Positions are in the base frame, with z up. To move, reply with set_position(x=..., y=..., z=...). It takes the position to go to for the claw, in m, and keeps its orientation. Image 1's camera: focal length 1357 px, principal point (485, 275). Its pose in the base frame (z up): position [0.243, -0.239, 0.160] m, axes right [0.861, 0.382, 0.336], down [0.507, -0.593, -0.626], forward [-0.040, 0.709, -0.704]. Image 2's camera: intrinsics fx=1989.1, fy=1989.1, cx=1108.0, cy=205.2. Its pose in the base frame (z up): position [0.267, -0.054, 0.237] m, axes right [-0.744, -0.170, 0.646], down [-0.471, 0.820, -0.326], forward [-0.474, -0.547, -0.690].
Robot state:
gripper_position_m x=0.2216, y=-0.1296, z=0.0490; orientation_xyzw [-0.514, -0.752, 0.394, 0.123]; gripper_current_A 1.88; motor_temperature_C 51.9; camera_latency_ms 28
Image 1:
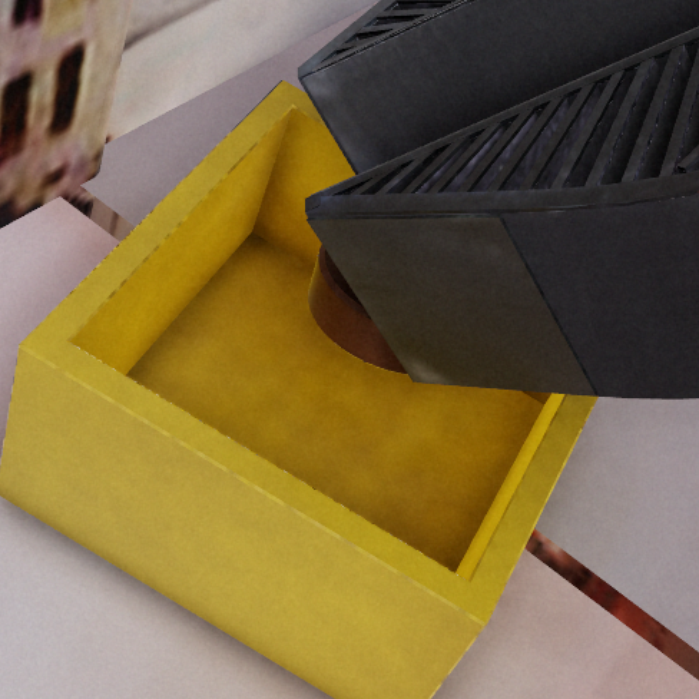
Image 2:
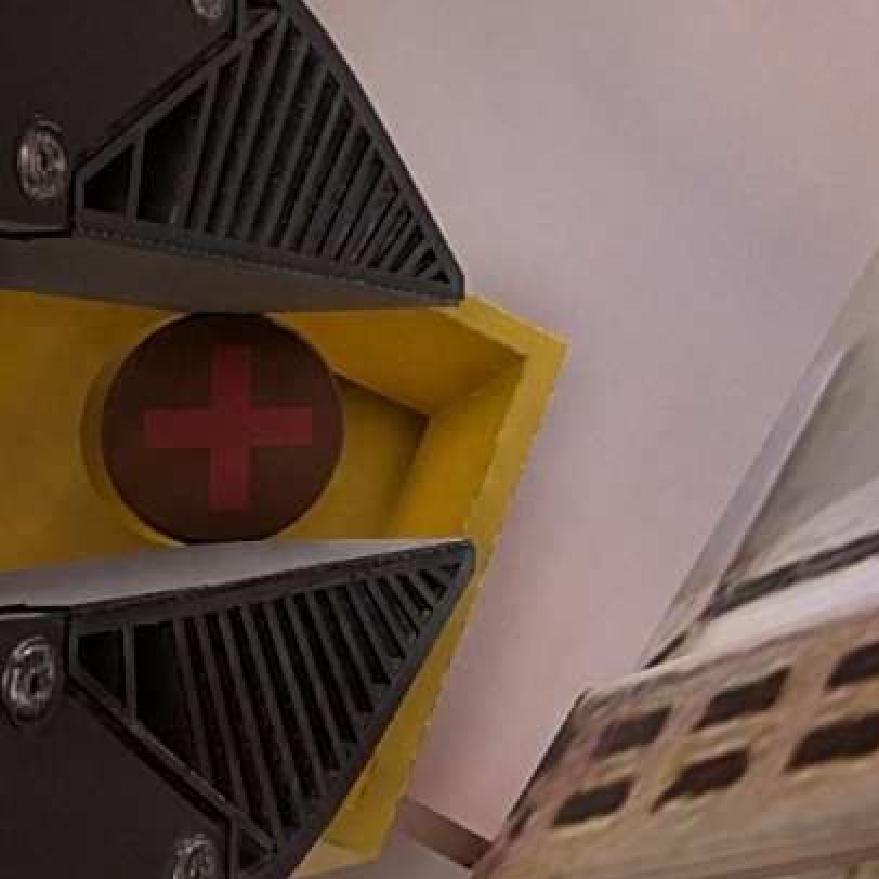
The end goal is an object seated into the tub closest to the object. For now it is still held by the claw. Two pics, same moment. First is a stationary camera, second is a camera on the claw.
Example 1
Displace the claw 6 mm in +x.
set_position(x=0.2276, y=-0.1296, z=0.0490)
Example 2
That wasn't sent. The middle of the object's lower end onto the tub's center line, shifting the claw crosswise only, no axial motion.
set_position(x=0.2181, y=-0.1281, z=0.0490)
